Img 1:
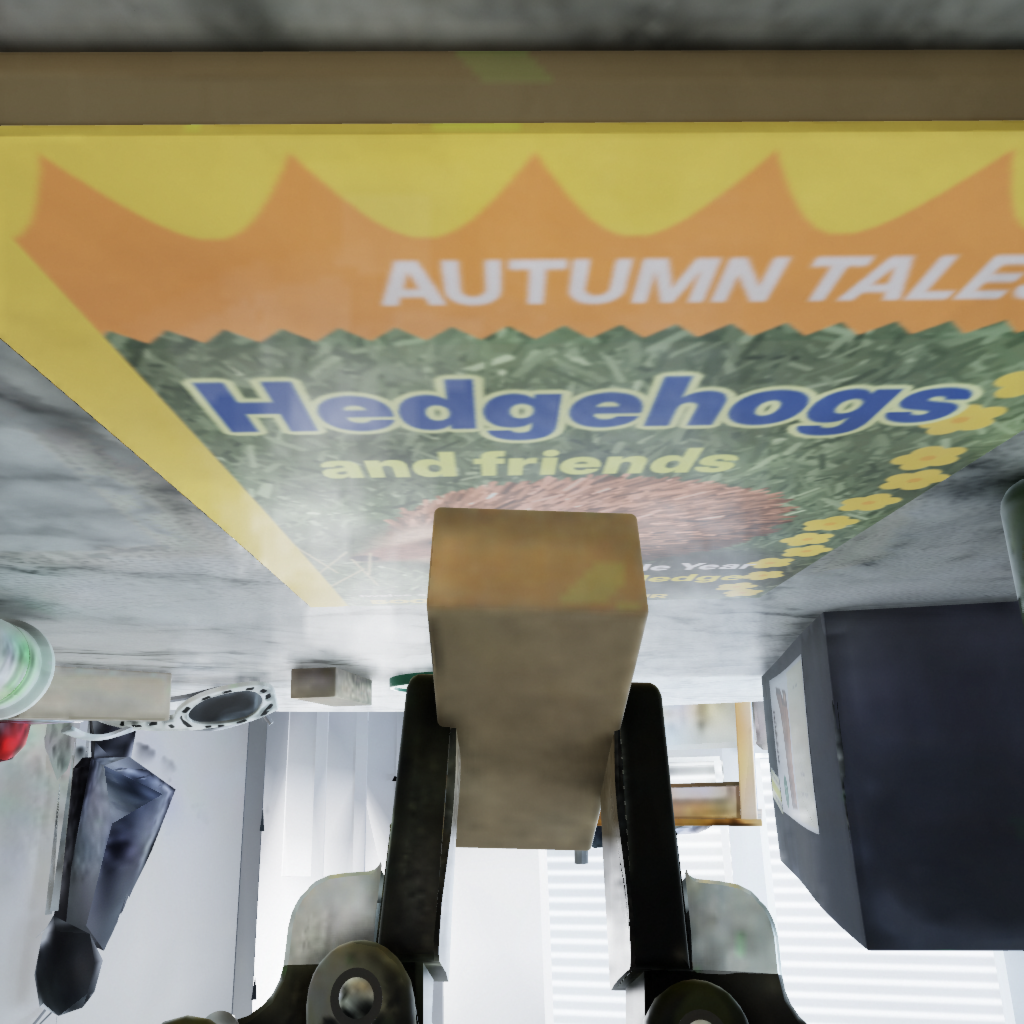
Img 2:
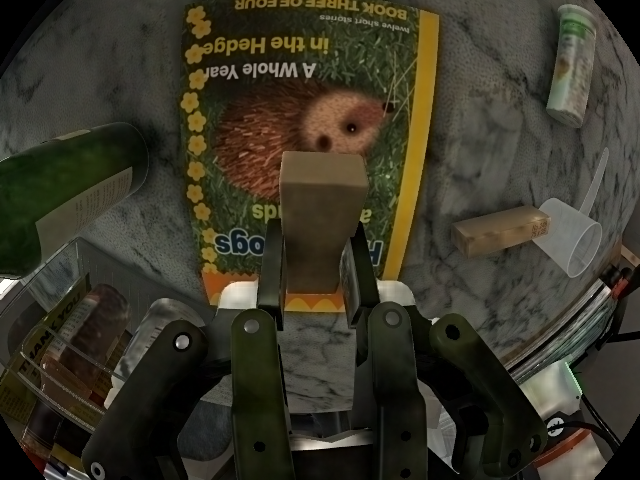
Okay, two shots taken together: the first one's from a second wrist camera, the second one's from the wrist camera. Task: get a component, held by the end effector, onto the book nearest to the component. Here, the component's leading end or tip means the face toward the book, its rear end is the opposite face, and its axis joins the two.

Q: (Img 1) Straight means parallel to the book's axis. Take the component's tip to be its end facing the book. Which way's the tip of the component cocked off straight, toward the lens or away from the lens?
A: Away
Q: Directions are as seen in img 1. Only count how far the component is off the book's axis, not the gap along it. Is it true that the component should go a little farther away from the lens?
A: Yes
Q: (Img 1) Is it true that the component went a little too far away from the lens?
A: No
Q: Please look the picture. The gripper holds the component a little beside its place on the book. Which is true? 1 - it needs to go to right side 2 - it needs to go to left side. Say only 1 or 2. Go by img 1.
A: 1
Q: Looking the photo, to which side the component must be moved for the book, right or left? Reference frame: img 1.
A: Right
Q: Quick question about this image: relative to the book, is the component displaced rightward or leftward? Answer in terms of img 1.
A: It's displaced leftward.
